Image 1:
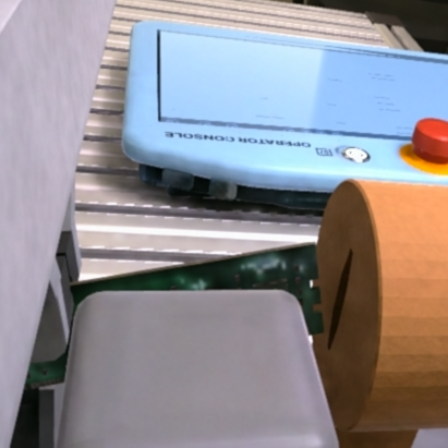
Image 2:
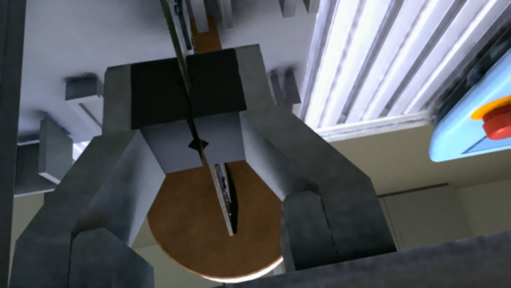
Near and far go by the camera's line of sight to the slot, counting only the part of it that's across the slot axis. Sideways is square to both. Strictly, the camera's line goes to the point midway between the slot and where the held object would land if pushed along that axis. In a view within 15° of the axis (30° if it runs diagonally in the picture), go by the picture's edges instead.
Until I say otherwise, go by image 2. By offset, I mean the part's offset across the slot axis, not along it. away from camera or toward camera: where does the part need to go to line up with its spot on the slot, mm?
away from camera, 4 mm

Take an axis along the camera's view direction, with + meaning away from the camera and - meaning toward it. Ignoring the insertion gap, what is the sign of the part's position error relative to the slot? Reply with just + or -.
-

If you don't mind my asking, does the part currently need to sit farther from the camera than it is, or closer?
farther

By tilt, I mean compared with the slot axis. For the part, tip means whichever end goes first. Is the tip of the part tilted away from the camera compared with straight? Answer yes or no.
no

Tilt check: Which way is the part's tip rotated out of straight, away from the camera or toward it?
The tip is rotated 14° toward the camera.

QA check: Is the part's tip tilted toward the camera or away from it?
The tip is tilted 14° toward the camera.
